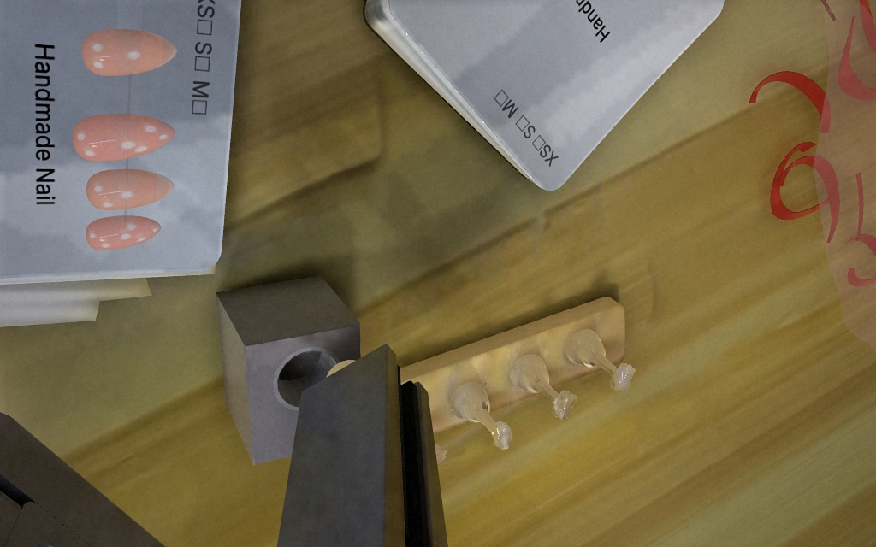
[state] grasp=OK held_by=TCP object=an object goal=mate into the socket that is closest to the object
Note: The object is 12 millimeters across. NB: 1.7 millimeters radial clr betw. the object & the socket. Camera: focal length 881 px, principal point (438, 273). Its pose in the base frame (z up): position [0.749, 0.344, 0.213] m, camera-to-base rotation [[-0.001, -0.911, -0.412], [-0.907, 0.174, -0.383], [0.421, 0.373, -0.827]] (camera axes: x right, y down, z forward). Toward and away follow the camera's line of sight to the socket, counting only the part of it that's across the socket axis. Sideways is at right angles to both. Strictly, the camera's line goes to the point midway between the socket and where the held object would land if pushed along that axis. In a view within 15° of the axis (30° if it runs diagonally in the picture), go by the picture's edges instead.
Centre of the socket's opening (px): (308, 379)
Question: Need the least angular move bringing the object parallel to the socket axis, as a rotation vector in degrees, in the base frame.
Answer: [-5, -11, 0]
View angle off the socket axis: 34 degrees
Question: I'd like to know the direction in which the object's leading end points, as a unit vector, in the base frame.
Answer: [-0.19, 0.09, -0.98]
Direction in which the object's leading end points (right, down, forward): [-0.50, -0.18, 0.85]
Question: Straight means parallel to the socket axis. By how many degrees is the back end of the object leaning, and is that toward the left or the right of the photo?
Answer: 9°, toward the right.
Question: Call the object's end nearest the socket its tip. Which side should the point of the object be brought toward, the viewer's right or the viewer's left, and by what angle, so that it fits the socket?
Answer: The viewer's right, 9°
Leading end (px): (347, 384)
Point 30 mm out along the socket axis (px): (350, 445)
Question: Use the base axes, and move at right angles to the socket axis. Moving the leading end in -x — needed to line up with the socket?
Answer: Yes
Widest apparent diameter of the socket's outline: 64 px
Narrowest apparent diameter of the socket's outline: 52 px
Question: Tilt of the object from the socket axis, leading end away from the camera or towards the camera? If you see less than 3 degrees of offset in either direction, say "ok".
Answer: Away
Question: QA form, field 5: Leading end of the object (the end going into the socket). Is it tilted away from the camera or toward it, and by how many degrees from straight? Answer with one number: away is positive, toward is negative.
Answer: 8°
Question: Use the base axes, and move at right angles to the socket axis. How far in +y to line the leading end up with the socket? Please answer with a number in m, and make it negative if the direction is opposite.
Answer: +0.0066
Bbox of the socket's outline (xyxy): [277, 350, 338, 407]
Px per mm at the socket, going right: 4.2
